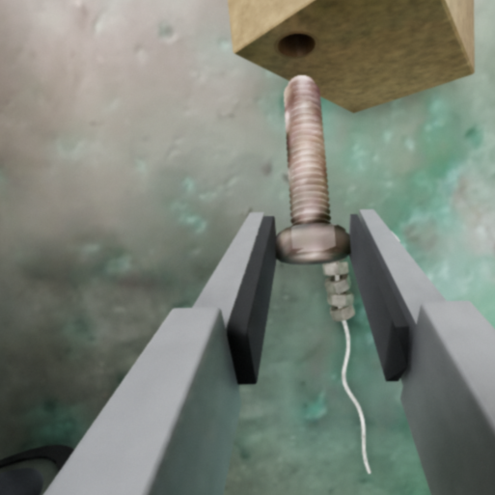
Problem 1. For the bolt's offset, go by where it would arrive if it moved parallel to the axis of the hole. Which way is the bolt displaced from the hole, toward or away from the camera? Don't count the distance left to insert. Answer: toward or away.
toward
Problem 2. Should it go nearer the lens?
No
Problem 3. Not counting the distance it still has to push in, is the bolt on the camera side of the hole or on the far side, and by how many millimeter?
On the camera side, 3 mm.
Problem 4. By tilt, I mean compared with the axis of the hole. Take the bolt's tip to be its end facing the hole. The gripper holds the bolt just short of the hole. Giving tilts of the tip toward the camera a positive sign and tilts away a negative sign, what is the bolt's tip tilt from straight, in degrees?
-20°
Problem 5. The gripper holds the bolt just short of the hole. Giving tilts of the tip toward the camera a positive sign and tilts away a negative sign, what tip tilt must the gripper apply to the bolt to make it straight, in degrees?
+20°
